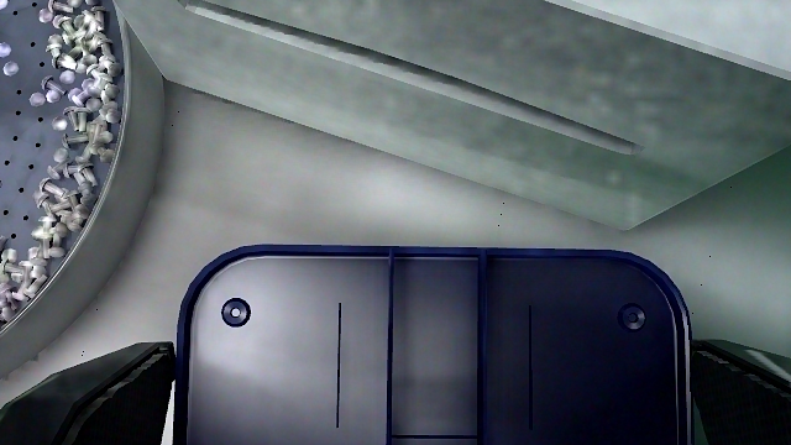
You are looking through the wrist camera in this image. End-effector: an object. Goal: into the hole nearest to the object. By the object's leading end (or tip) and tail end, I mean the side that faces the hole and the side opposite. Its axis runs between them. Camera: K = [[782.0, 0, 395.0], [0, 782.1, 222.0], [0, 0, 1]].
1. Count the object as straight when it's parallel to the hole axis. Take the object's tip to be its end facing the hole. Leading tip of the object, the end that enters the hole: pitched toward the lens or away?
Toward the lens

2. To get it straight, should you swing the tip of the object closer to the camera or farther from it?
farther

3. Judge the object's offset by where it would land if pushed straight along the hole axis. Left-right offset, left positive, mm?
-11.3 mm

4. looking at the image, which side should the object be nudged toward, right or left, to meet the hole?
left

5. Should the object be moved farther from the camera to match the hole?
Yes

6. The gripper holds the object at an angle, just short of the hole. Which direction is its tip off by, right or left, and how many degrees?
Left, 18 degrees

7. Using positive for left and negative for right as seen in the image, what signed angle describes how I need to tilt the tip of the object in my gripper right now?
-18°

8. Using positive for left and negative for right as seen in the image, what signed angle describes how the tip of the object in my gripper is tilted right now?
18°
